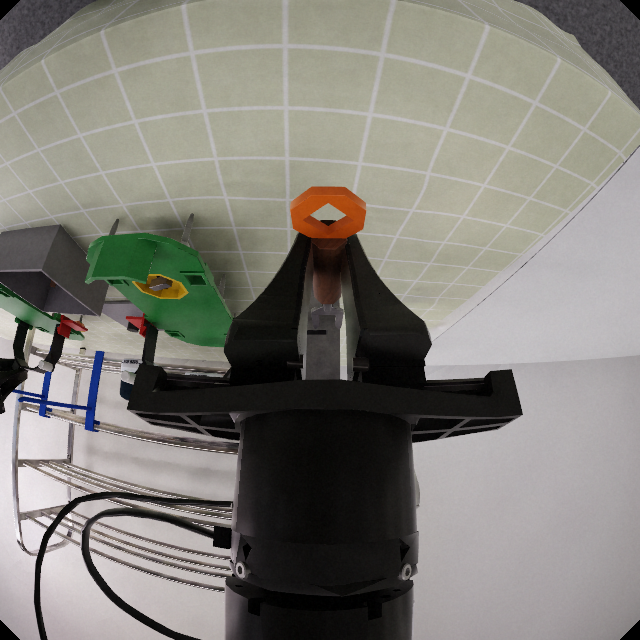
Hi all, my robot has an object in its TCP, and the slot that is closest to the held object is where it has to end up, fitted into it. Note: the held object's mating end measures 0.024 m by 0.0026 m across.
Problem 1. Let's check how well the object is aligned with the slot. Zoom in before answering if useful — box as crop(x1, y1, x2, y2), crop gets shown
crop(270, 260, 380, 370)
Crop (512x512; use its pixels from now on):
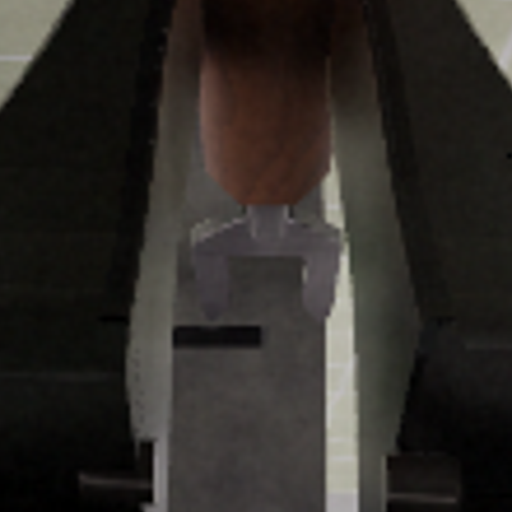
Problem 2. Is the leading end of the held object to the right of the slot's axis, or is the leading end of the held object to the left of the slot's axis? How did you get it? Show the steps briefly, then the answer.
Leading end at (266, 316), slot at (192, 336)
Gap along the axis ≈ 1.2 mm
Pushed straight in, it lands at (266, 318)
Its miss has a component of 75.6 px to the right
Scale that way ≈ 5.41 px/mm
Offset = 75.6 / 5.41 = 14.0 mm
=> right
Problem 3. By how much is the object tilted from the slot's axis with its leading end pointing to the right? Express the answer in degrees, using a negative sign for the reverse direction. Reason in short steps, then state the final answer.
Leading end at (266, 316)
50 mm back along its center line: (267, 214)
If it were straight, that would be at (260, 210)
The difference has a component of 6.4 px to the right
At about 6.61 px/mm, that's 6.4 / 6.61 = 1.0 mm
Its rear end leans asin(1.0 / 50) = 1° that way, so its leading end points to the left
=> -1
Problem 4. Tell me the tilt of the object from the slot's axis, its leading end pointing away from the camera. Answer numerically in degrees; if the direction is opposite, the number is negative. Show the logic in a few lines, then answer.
If it were straight, the object would be seen about 19° from end-on
It's seen about 18° from end-on
Its rear end leans 19 - 18 = 1° nearer to the camera, so its leading end points further from the camera
=> 1
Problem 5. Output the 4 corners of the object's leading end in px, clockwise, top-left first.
(206, 309), (327, 310), (327, 324), (205, 322)
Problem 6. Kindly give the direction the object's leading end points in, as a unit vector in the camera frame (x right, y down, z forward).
[0.02, 0.33, 0.94]
